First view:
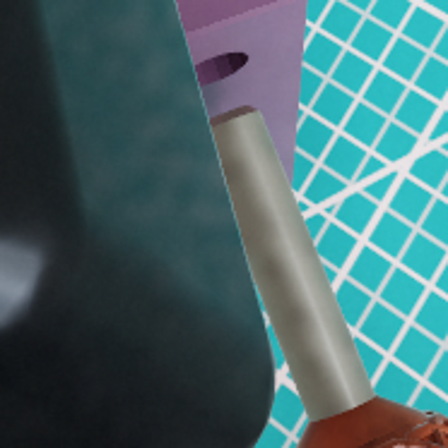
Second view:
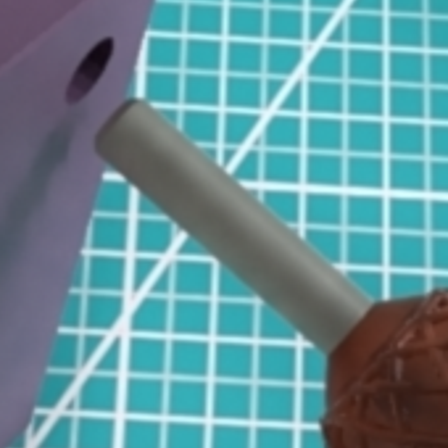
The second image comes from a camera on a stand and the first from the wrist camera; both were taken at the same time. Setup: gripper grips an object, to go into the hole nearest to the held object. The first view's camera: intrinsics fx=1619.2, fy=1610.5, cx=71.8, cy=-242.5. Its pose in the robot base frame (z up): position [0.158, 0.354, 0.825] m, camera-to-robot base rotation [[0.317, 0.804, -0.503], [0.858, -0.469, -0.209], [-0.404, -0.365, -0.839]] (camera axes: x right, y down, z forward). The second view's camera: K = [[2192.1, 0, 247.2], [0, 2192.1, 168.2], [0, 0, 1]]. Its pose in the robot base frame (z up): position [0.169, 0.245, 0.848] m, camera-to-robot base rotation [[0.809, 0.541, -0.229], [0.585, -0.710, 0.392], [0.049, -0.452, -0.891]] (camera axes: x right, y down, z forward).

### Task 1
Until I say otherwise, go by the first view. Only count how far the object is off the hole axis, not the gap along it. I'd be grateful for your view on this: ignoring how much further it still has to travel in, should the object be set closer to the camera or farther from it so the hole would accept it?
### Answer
closer

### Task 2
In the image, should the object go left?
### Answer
No

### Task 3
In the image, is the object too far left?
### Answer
Yes

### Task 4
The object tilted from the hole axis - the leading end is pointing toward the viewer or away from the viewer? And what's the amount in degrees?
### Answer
12.6° toward

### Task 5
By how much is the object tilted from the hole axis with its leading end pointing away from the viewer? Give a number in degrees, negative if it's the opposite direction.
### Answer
-12.6
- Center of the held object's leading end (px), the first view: (224, 114)
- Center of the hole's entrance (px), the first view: (213, 69)
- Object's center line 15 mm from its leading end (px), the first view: (285, 264)
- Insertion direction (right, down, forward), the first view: [-0.32, -0.80, 0.50]
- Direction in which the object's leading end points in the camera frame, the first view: [-0.35, -0.89, 0.30]
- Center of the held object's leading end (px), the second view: (111, 118)
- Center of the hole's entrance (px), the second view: (89, 71)
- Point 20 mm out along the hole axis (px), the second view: (271, 192)
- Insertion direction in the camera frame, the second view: [-0.81, -0.54, 0.23]
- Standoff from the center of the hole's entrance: 3.5 mm
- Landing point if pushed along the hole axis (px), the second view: (80, 98)
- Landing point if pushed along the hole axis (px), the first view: (211, 81)
